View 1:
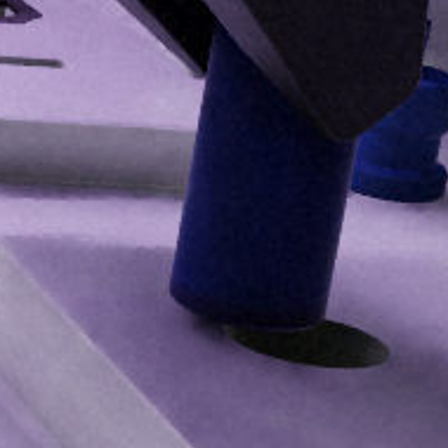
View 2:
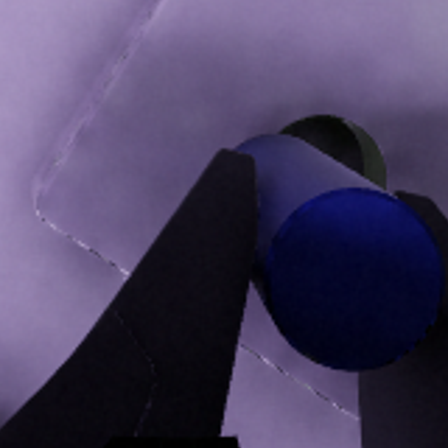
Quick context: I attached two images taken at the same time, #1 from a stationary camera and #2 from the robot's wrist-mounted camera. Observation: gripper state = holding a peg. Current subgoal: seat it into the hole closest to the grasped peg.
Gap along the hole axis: 2 mm
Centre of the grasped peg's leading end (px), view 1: (246, 306)
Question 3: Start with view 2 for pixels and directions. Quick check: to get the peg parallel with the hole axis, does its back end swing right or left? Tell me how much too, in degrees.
Left, 1 degree
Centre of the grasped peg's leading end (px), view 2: (273, 194)
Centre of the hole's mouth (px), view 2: (323, 179)
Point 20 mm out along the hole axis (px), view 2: (354, 203)
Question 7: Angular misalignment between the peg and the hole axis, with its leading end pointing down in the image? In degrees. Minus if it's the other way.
0
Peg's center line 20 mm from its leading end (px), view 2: (299, 221)
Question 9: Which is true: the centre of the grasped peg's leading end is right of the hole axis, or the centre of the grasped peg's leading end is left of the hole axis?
Left
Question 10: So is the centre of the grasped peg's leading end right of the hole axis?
No
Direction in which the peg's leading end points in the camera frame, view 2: [-0.04, 0.02, 1.00]
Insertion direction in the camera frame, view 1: [-0.13, 0.95, 0.30]
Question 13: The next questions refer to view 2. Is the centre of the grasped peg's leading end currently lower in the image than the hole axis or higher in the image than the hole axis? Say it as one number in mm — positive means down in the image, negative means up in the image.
2
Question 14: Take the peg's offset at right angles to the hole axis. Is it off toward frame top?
No
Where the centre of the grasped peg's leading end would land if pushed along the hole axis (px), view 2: (271, 192)
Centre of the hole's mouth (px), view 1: (307, 339)
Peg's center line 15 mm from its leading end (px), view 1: (271, 165)
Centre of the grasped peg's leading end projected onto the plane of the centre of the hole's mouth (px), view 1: (243, 321)
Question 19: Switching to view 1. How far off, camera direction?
2 mm too far from the camera.
